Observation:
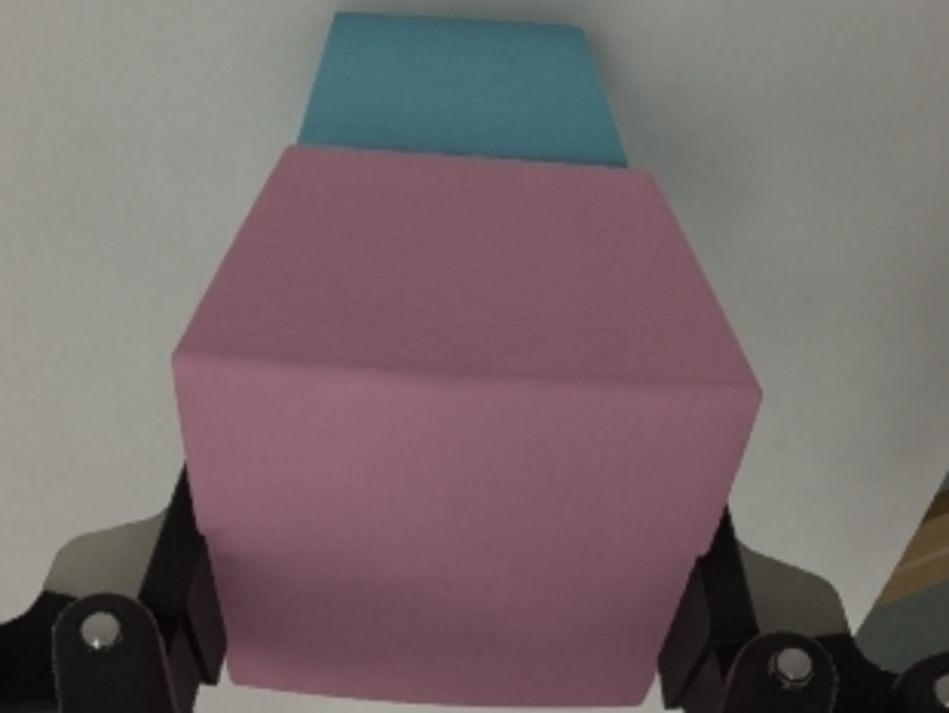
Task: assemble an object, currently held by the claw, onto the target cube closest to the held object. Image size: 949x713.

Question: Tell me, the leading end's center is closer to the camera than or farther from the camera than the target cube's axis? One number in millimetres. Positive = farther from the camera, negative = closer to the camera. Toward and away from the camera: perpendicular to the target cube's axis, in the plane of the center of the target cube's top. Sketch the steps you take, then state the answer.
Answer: Leading end at (457, 313), target cube at (452, 282)
Gap along the axis ≈ 15.6 mm
Pushed straight on, it lands at (456, 257)
Its miss has a component of 24.8 px closer to the camera
Scale that way ≈ 3.89 px/mm
Offset = 24.8 / 3.89 = 6.4 mm
So: -6.4
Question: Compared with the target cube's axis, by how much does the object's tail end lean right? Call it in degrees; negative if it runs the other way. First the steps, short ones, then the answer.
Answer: Leading end at (457, 313)
50 mm back along its center line: (452, 519)
If it were straight, that would be at (461, 564)
The difference has a component of 7.9 px left
At about 7.6 px/mm, that's 7.9 / 7.6 = 1.0 mm
Its tail end leans asin(1.0 / 50) = 1° that way, so its leading end points right
So: -1
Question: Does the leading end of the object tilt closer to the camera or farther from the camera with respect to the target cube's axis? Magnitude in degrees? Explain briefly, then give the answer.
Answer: Leading end at (457, 313)
50 mm back along its center line: (452, 519)
If it were straight, that would be at (461, 564)
The difference has a component of 37.9 px closer to the camera
At about 3.72 px/mm, that's 37.9 / 3.72 = 10.2 mm
Its tail end leans asin(10.2 / 50) = 12° that way, so its leading end points farther from the camera
So: Farther, 12°
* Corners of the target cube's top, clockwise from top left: (292, 143), (632, 162), (577, 387), (306, 375)
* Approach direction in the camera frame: [-0.01, -0.58, 0.81]
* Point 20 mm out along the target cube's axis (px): (453, 356)
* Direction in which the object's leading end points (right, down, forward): [0.01, -0.41, 0.91]
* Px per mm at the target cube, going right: 5.1
